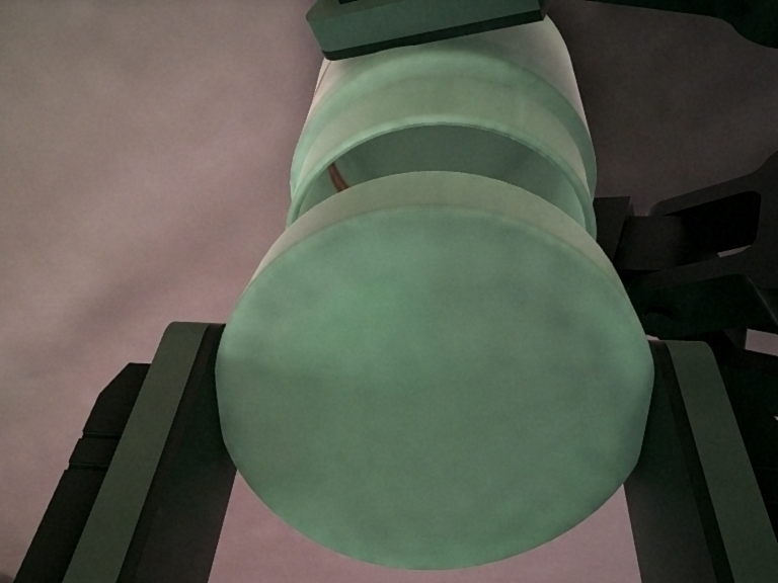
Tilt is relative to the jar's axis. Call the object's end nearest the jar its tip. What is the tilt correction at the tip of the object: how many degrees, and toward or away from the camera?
17° toward the camera

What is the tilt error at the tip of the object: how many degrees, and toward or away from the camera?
17° away from the camera

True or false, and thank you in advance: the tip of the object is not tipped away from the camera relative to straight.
False

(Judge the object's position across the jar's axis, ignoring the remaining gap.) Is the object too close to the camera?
No.

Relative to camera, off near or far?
Far
